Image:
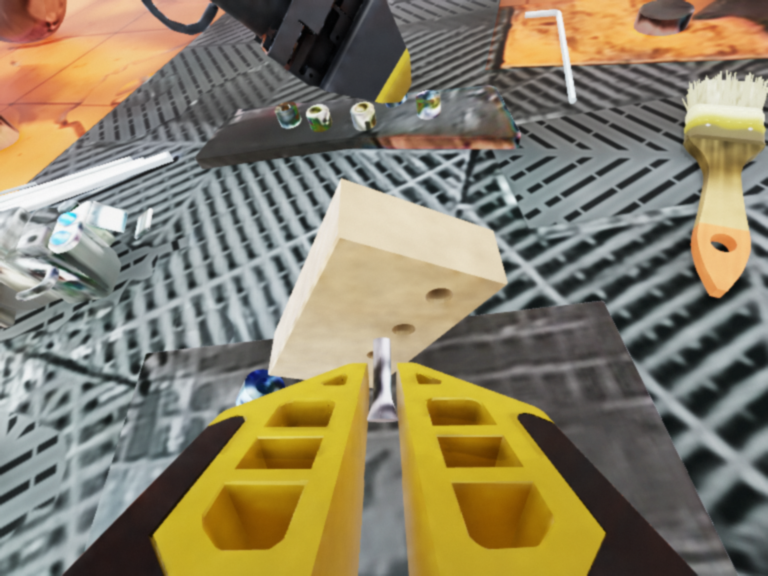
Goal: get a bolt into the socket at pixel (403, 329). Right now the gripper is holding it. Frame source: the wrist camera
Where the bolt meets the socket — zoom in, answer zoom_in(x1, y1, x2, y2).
zoom_in(290, 270, 470, 450)
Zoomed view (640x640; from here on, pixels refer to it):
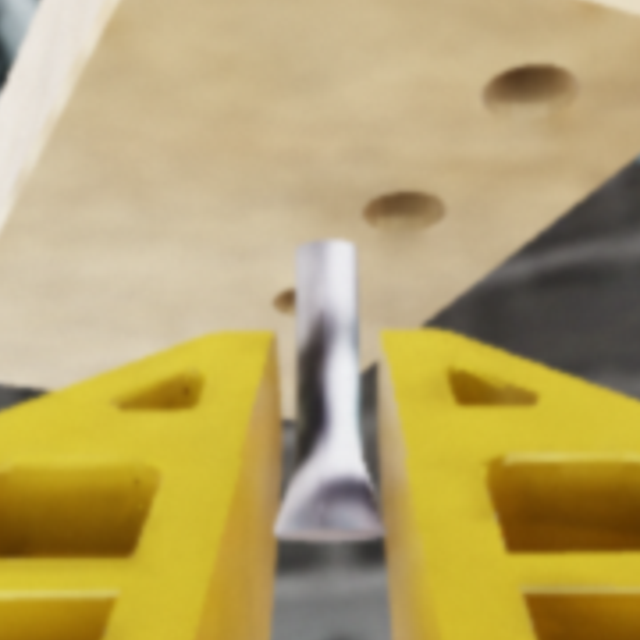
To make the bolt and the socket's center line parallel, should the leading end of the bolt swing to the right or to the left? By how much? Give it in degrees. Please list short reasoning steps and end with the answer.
Leading end at (326, 250)
20 mm back along its center line: (328, 507)
If it were straight, that would be at (332, 499)
The difference has a component of 5.4 px to the left
At about 13.54 px/mm, that's 5.4 / 13.54 = 0.4 mm
Its back end leans asin(0.4 / 20) = 1° that way, so its leading end points to the right
Final answer: 1° left
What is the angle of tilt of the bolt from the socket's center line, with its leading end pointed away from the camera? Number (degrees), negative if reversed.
-8
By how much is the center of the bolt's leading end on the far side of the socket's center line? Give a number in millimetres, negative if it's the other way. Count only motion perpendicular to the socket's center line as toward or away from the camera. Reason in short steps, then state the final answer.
Leading end at (326, 250), socket at (404, 212)
Gap along the axis ≈ 7.6 mm
Pushed straight in, it lands at (324, 169)
Its miss has a component of 46.8 px nearer to the camera
Scale that way ≈ 5.45 px/mm
Offset = 46.8 / 5.45 = 8.6 mm
Final answer: -8.6
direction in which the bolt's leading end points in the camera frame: [-0.01, -0.89, 0.45]
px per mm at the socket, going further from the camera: 5.1
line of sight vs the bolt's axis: 72°
